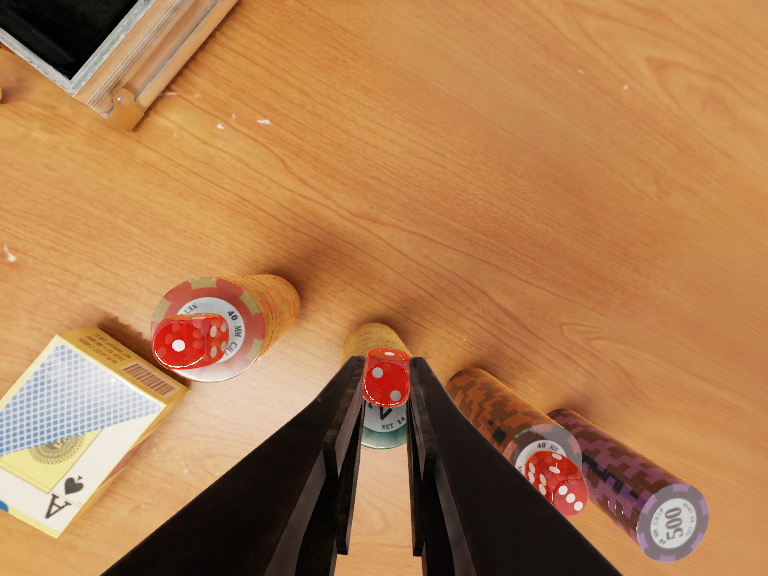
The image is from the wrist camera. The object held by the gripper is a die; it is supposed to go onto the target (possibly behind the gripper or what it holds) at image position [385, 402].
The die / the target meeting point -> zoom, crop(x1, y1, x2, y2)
crop(220, 170, 560, 510)
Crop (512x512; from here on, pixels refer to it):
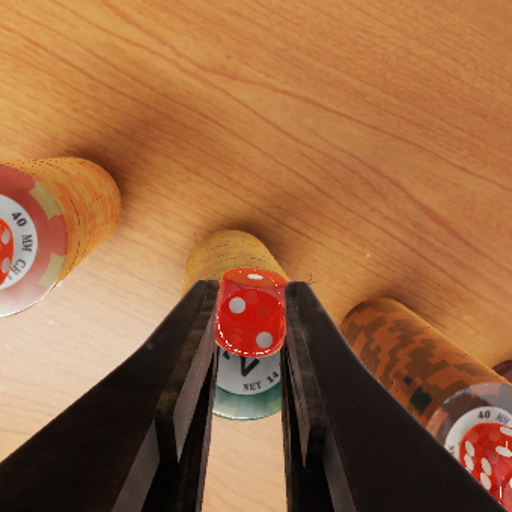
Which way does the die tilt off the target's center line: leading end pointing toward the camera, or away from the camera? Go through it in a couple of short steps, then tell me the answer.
If it were straight, the die would be seen about 22° from end-on
It's seen about 20° from end-on
Its tail end leans 22 - 20 = 2° toward the camera, so its leading end points away from the camera
Answer: away
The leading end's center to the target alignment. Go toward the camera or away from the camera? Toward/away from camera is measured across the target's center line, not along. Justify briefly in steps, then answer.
Leading end at (251, 297), target at (248, 349)
Gap along the axis ≈ 2.6 mm
Pushed straight on, it lands at (250, 294)
Its miss has a component of 52.7 px toward the camera
Scale that way ≈ 3.6 px/mm
Offset = 52.7 / 3.6 = 14.6 mm
Answer: away
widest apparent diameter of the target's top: 150 px
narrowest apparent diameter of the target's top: 140 px
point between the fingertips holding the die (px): (251, 301)
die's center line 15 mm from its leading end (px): (251, 321)
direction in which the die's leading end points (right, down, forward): [0.02, -0.04, 1.00]
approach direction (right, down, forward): [-0.11, -0.06, 0.99]
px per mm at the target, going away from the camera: 3.6
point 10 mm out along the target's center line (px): (253, 370)
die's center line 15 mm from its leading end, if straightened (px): (259, 322)
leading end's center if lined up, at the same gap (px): (249, 354)
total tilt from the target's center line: 8°
